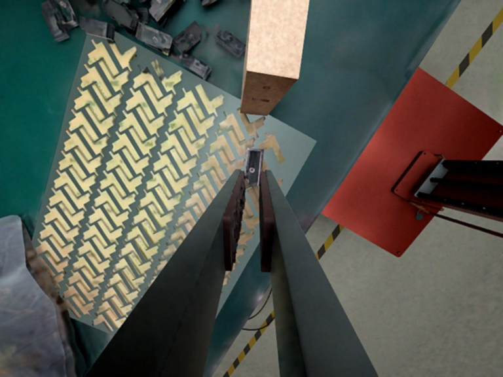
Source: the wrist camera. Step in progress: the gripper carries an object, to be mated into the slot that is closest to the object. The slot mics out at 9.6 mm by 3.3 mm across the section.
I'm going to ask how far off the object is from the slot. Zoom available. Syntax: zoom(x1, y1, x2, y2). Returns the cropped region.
zoom(160, 70, 320, 230)
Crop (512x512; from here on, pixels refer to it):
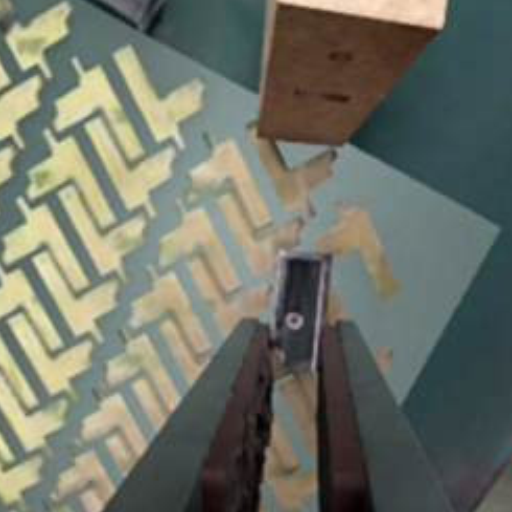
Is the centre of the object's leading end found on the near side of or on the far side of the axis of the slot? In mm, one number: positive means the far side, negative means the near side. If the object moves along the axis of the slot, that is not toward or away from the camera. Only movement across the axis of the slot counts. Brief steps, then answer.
Leading end at (306, 251), slot at (322, 96)
Gap along the axis ≈ 26.0 mm
Pushed straight in, it lands at (322, 89)
Its miss has a component of 6.6 px to the near side
Scale that way ≈ 2.15 px/mm
Offset = 6.6 / 2.15 = 3.1 mm
Answer: -3.1
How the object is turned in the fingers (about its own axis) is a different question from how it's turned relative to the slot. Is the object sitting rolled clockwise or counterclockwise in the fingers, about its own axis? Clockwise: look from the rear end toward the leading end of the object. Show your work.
Across its leading end, its midline runs from (282, 249) to (330, 254)
Square in the fingers, that would run from (280, 249) to (332, 254)
So it's rolled about 22° clockwise
Answer: Clockwise
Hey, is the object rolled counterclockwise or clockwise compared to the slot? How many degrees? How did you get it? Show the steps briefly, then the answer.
Across its leading end, its midline runs from (282, 249) to (330, 254)
Matched to the slot, that would run from (280, 249) to (331, 254)
So it's rolled about 14° clockwise
Answer: 14 degrees clockwise
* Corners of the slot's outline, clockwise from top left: (295, 88), (351, 96), (347, 103), (293, 95)
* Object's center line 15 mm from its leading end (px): (298, 338)
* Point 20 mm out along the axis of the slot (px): (309, 218)
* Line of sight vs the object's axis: 86 degrees
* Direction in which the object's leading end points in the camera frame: [0.09, -0.98, -0.18]
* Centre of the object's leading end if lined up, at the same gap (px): (306, 252)
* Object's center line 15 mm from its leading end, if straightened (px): (297, 337)
